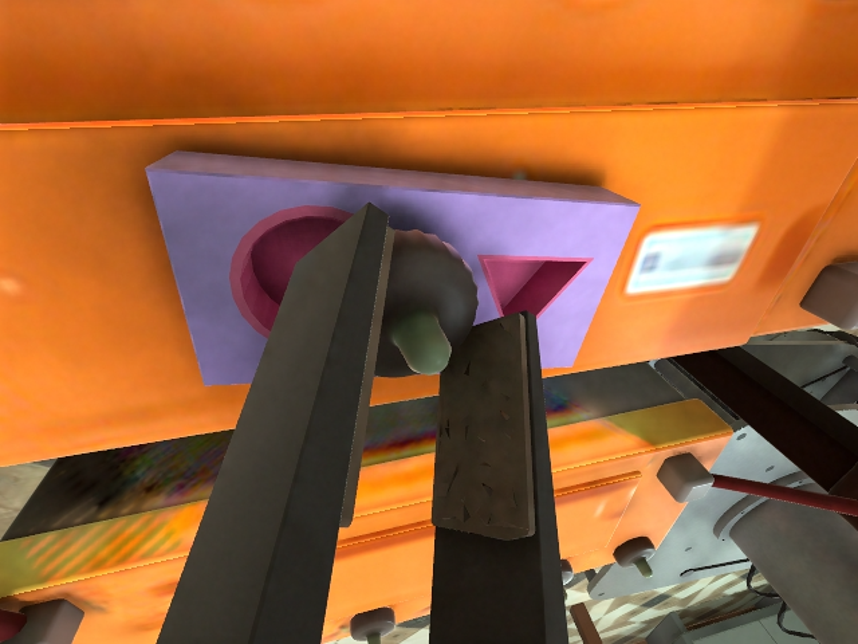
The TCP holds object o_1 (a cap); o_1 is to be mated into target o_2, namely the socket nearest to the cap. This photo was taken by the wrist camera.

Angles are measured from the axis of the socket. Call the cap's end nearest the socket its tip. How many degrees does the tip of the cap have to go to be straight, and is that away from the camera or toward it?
2°, away from the camera

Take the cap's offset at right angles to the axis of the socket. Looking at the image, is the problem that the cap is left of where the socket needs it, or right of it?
It's right of it.

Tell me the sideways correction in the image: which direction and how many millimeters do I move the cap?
Left, 18.4 mm

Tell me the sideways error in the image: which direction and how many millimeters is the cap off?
Right, 18.4 mm

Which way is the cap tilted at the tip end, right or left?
Left

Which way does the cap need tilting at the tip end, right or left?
Right

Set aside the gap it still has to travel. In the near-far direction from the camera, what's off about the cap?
It's too near the camera.
